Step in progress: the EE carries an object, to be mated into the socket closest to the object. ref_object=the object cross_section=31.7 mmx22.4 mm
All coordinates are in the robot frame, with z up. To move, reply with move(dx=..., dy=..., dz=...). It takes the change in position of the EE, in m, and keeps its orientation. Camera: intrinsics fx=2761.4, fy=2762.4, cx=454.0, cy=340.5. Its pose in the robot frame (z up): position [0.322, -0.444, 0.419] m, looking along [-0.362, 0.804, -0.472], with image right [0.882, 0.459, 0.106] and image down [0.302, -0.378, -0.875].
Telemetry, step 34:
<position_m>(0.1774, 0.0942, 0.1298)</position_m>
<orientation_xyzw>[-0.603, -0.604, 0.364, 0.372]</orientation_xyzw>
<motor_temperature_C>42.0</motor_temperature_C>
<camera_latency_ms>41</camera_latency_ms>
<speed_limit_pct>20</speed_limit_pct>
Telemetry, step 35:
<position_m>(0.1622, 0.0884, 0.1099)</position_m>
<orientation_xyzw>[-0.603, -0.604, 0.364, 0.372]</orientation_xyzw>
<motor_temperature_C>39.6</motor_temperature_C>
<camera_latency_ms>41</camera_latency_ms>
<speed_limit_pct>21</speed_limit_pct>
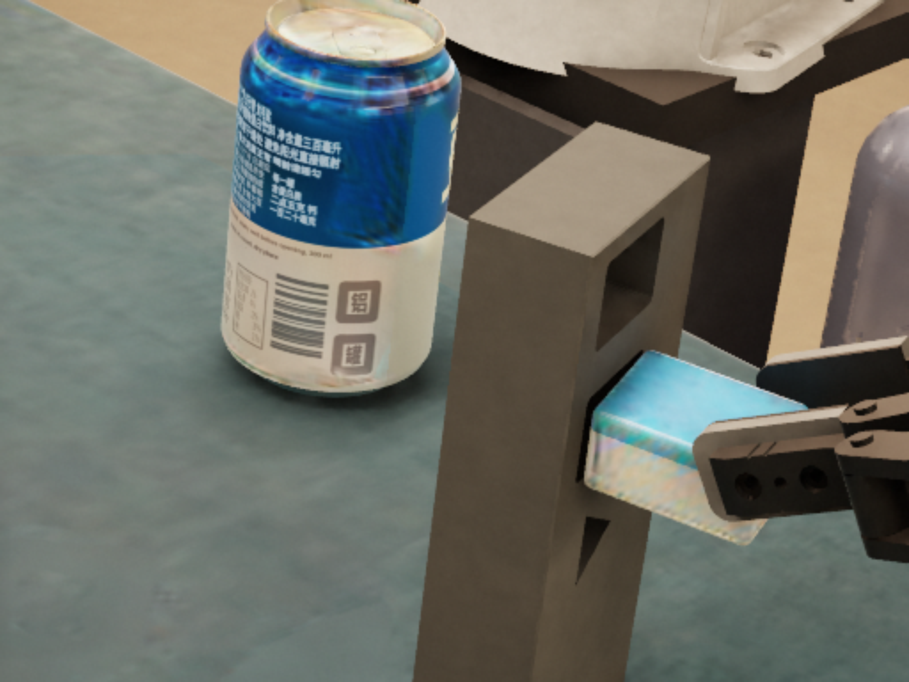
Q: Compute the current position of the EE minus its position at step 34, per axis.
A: (-0.0152, -0.0058, -0.0199)

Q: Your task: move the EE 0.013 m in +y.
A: move(dx=0.0000, dy=0.0130, dz=0.0000)
